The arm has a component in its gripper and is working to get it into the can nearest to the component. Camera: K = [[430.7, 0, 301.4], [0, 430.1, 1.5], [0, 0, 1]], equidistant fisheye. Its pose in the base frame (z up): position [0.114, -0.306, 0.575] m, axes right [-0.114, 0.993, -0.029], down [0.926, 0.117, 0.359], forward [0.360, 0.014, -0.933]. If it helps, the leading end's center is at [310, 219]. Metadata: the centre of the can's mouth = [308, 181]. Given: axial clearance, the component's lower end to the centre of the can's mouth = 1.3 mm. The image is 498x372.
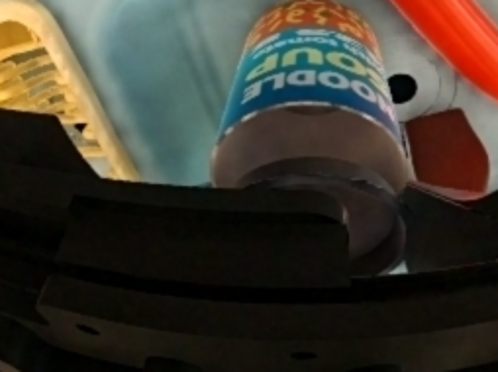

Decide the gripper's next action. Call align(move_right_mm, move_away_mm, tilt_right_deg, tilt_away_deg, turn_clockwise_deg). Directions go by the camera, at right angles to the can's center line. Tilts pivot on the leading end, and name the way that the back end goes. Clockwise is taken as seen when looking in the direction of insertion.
align(-0.8, -17.2, -2, -1, 0)

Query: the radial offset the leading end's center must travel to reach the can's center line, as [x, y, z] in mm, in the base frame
[-17.0, -2.7, 0.0]

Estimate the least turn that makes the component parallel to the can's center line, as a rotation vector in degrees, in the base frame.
[2, 0, 0]

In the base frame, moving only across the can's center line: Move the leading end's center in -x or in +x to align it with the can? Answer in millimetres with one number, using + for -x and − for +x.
17.0
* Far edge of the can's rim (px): [307, 239]
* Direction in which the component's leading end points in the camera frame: [0.00, -0.37, 0.93]
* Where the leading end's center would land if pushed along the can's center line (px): [310, 216]
